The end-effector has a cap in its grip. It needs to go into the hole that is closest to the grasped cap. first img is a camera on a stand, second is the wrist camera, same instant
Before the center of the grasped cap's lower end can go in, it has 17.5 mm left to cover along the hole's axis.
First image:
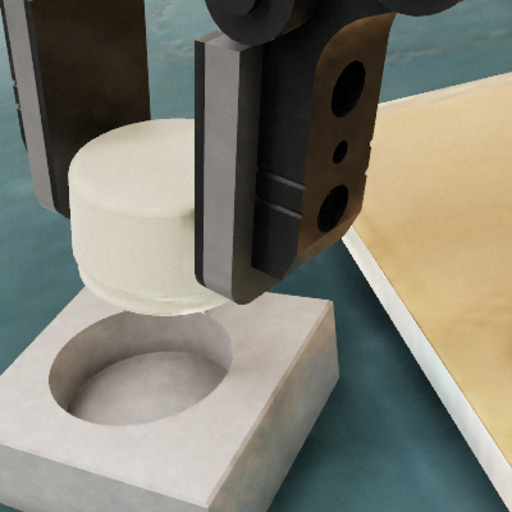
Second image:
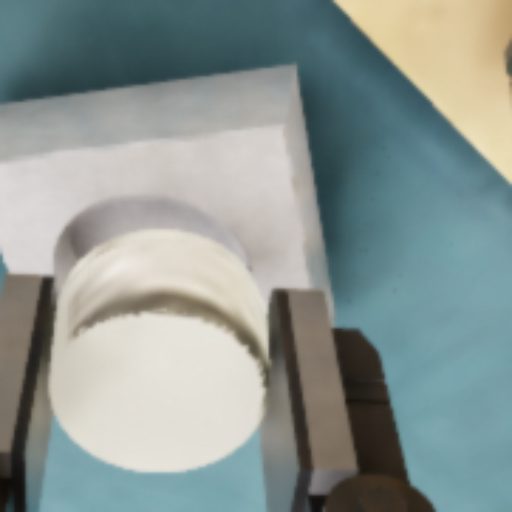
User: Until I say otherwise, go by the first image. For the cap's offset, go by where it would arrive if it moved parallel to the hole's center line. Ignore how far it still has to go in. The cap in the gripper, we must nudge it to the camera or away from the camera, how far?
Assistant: To the camera, 1.8 mm.

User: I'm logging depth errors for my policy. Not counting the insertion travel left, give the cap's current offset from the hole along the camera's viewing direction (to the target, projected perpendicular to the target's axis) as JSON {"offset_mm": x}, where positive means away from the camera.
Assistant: {"offset_mm": 1.8}

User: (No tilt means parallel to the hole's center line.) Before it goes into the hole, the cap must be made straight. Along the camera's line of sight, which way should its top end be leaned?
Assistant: Away from the camera

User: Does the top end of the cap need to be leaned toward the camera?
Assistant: No

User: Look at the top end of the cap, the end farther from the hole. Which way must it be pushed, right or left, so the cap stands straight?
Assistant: Left

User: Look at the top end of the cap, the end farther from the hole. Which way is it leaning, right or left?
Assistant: Right

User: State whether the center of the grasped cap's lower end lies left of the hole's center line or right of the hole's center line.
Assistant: Right
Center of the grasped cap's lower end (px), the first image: [168, 261]
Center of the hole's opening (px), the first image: [138, 360]
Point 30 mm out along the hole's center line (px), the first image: [100, 214]
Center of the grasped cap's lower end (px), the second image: [160, 313]
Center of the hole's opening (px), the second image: [151, 279]
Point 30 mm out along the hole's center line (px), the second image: [116, 407]
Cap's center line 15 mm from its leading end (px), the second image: [159, 379]
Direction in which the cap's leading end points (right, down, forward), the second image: [0.02, -0.65, 0.76]
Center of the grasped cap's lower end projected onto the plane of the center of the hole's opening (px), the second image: [178, 243]
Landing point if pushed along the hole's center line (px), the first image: [185, 343]
